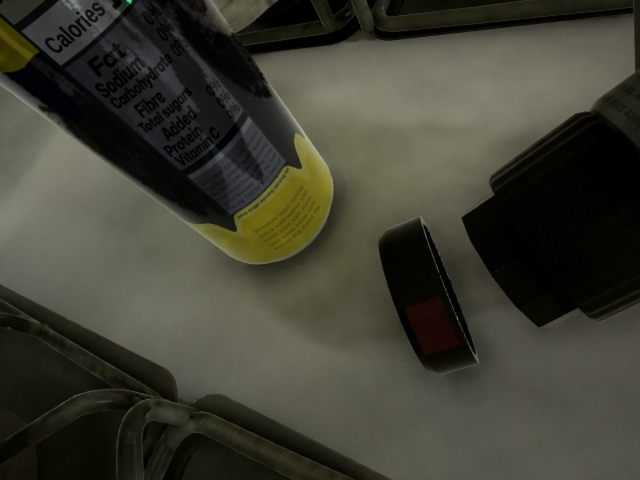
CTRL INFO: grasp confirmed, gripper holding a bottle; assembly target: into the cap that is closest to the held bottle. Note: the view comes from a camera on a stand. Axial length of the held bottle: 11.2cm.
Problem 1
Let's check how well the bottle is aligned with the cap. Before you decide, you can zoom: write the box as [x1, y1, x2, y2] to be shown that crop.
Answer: [340, 120, 640, 420]
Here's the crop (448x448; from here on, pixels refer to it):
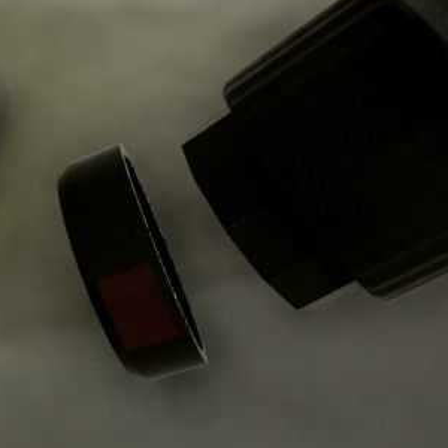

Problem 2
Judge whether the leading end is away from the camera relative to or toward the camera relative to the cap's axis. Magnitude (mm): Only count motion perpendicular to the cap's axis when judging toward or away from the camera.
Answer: Unclear from this view: somewhere between 12.0 mm toward and 10.0 mm away. A closer look or another angle would help.

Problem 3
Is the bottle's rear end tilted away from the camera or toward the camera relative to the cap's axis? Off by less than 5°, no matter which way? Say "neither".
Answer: toward
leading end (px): (245, 219)
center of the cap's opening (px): (163, 249)
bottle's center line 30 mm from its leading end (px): (421, 115)
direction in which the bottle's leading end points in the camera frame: [-0.69, 0.55, 0.46]
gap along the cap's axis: 14.8 mm
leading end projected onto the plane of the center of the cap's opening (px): (162, 248)
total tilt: 19.1°
